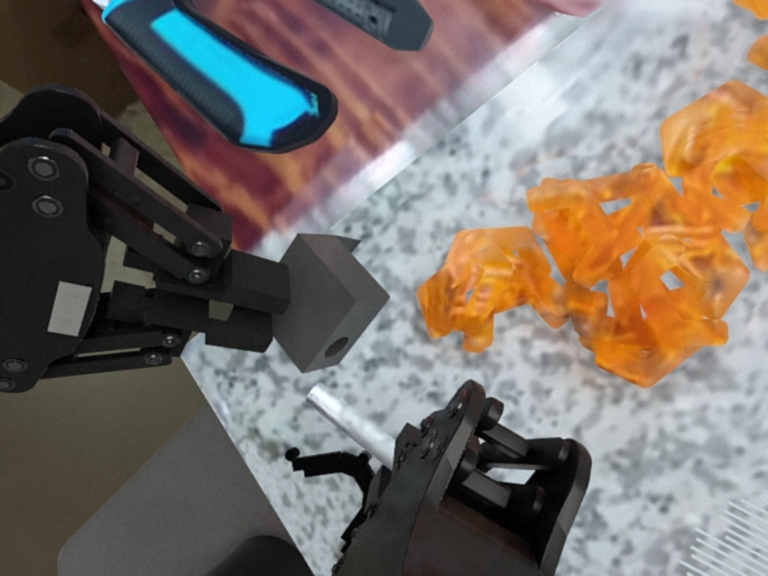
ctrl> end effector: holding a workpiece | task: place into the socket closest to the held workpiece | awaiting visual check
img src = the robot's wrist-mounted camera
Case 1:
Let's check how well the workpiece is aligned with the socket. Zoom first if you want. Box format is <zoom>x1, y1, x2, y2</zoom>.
<zoom>180, 300, 370, 490</zoom>
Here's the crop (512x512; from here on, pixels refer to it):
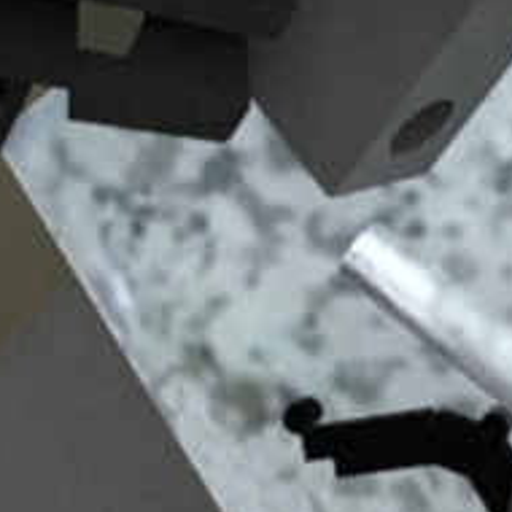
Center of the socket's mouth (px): x=421, y=127
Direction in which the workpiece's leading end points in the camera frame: [-0.78, -0.53, 0.32]
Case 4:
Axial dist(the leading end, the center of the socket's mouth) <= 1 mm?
No
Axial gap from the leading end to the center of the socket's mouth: 10 mm
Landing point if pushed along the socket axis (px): x=314, y=189
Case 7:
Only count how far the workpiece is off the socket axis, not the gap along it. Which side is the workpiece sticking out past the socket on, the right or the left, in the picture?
left
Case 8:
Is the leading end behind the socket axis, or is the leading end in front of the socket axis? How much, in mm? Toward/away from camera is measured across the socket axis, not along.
6 mm in front
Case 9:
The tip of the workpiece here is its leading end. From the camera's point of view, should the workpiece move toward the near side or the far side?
Toward the far side.
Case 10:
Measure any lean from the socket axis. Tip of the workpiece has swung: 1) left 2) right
1
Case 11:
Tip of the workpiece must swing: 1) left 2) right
2
